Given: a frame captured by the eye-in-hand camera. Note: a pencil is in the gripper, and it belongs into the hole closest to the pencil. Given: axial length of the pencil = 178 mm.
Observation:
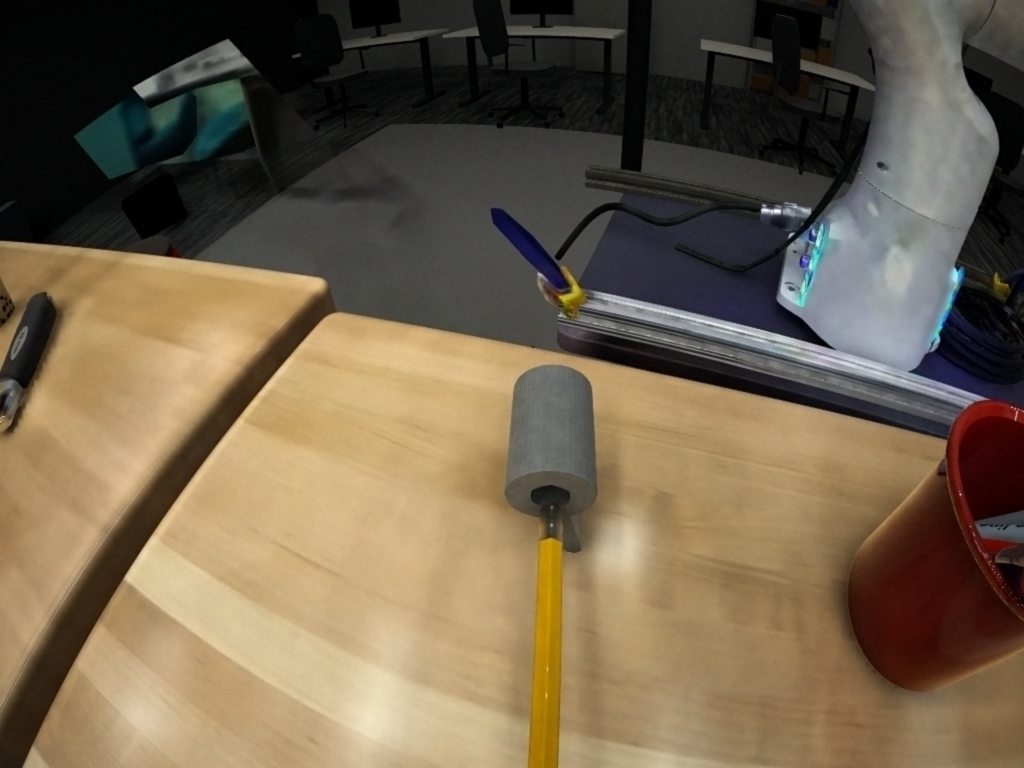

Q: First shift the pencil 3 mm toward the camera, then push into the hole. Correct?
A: No. Swing the pencil's rear end 9 deg away from the camera, pivoting on its leading end. Then make that move, and guide it straight in.
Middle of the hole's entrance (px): (550, 496)
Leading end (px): (551, 507)
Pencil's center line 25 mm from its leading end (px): (549, 573)
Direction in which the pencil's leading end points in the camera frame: [0.07, -0.60, 0.80]
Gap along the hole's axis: 2 mm
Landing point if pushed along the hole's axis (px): (551, 501)
